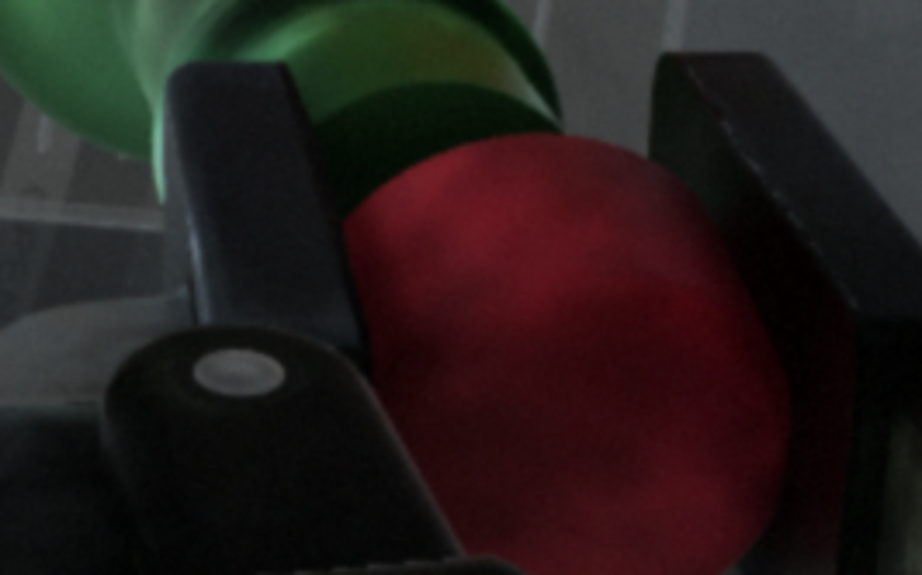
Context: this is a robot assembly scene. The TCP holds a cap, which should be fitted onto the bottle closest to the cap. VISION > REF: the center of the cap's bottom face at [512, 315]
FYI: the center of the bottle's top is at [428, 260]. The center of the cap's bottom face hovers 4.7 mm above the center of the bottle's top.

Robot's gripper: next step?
Swing the cap's rear end 14° up in the image, pivoting on its leading end. Shift the cap 4 mm left and 2 mm up in the image. Then push it straight on.
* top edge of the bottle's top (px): [434, 80]
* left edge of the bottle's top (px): [241, 266]
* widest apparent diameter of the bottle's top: 376 px
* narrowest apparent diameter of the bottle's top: 345 px
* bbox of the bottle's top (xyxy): [243, 81, 611, 434]
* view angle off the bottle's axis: 24°
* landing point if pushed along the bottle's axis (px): [492, 284]
